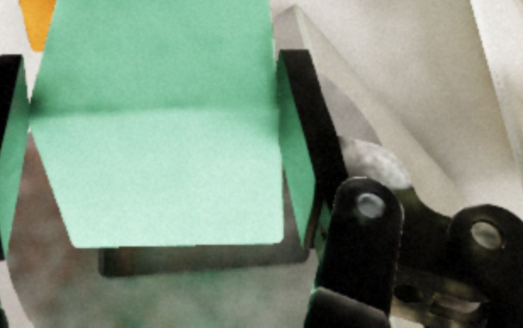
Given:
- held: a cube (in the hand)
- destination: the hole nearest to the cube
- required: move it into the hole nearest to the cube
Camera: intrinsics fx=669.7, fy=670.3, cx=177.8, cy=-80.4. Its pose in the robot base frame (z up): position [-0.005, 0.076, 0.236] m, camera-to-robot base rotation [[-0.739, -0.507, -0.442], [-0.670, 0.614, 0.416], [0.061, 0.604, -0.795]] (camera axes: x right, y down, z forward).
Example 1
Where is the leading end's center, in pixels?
(179, 161)
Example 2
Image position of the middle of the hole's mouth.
(197, 179)
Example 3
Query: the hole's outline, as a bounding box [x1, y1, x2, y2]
[96, 99, 312, 279]
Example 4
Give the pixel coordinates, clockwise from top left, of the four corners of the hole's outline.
(104, 112), (279, 99), (312, 262), (96, 279)
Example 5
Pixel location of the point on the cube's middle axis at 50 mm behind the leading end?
(154, 52)
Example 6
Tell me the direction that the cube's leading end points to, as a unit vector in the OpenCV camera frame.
[0.14, 0.79, 0.60]
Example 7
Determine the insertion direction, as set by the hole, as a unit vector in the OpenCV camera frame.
[0.06, 0.79, 0.61]
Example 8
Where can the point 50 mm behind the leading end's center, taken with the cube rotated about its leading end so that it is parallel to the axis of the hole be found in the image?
(168, 52)
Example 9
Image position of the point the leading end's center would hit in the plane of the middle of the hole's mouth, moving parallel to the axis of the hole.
(183, 195)
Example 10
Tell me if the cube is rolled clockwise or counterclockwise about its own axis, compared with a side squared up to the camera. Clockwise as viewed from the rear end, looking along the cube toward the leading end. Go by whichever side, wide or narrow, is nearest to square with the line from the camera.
clockwise
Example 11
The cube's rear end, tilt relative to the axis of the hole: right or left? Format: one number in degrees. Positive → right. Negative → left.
-4
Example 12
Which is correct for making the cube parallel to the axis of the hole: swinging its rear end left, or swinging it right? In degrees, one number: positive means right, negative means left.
4
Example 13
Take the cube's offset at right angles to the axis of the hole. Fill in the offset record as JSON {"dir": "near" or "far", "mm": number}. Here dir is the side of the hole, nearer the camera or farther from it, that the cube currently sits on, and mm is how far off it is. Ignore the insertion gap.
{"dir": "near", "mm": 5}
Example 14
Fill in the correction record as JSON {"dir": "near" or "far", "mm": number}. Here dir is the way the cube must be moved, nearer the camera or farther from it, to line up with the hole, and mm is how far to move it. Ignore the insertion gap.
{"dir": "far", "mm": 5}
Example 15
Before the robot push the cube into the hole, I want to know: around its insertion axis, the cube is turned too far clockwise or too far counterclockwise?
Too far clockwise
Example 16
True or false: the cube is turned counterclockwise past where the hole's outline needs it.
False
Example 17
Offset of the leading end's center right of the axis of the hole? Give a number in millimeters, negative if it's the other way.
-5
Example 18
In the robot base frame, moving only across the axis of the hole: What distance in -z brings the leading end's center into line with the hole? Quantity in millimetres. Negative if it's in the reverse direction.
5
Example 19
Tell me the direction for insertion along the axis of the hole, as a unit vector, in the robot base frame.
[-0.72, 0.70, 0.00]
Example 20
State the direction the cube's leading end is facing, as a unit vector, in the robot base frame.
[-0.77, 0.64, 0.01]
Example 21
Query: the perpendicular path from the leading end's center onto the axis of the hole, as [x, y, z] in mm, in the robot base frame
[-3.4, -3.6, -5.0]
